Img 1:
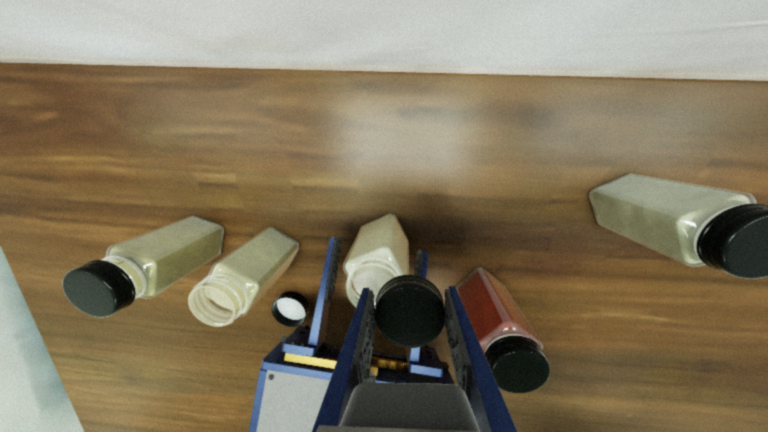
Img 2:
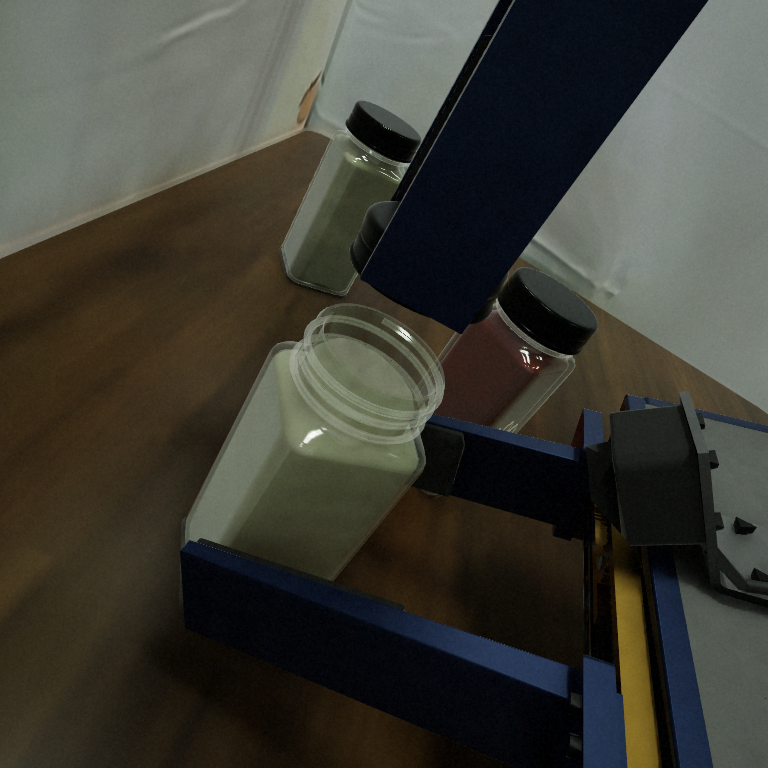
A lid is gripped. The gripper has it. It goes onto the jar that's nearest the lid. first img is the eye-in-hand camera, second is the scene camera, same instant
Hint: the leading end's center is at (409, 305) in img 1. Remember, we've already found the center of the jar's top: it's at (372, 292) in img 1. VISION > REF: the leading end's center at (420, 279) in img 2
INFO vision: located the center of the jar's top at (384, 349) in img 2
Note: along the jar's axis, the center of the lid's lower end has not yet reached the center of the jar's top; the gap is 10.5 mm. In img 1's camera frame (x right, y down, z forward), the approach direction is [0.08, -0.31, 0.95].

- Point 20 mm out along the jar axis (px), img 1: (368, 313)
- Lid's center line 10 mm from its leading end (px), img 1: (409, 315)
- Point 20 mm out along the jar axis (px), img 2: (426, 284)
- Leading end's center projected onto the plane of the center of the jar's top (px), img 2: (401, 309)
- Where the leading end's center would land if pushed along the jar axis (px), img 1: (409, 295)
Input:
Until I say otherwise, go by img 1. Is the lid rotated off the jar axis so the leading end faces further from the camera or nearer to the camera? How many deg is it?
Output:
Further, 7 degrees
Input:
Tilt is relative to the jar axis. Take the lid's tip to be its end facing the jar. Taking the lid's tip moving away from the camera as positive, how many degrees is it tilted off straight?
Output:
7°
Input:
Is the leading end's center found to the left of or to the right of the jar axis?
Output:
Right
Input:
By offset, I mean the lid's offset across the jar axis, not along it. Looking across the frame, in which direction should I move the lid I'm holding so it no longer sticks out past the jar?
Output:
To the left.
